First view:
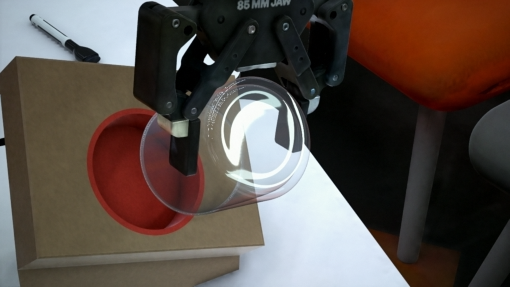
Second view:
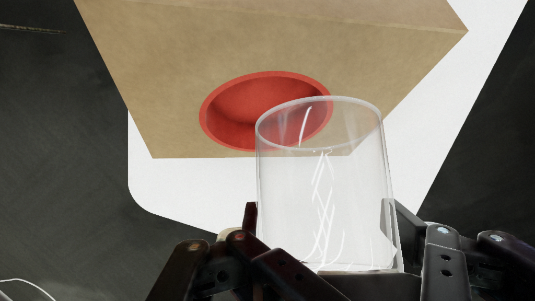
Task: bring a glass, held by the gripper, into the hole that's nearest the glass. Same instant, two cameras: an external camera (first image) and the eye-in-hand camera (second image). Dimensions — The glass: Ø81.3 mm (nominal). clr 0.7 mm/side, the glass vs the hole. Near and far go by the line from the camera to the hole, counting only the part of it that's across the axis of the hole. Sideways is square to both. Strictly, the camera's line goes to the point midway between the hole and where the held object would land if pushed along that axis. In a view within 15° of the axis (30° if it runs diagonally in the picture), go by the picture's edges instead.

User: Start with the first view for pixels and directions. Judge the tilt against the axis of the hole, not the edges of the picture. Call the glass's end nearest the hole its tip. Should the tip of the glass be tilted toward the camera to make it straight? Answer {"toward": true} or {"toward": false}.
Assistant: {"toward": true}
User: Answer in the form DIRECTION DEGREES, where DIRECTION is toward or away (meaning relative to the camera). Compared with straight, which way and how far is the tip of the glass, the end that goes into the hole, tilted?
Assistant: away 7.7
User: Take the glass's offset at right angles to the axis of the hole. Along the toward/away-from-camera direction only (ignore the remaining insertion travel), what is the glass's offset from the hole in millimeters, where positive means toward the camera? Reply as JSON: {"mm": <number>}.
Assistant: {"mm": -30.8}
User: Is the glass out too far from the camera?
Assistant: Yes
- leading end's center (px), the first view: [192, 157]
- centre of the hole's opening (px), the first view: [148, 170]
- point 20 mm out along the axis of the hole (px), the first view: [162, 161]
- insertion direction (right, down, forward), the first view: [-0.57, 0.31, 0.76]
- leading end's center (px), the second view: [315, 127]
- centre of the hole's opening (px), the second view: [267, 120]
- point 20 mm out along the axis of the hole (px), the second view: [270, 145]
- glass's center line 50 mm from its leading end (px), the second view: [321, 203]
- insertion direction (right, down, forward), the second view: [-0.10, -0.88, 0.47]
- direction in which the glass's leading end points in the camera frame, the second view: [-0.01, -0.94, 0.33]
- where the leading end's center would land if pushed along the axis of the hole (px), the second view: [312, 115]
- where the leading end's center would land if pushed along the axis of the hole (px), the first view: [185, 161]
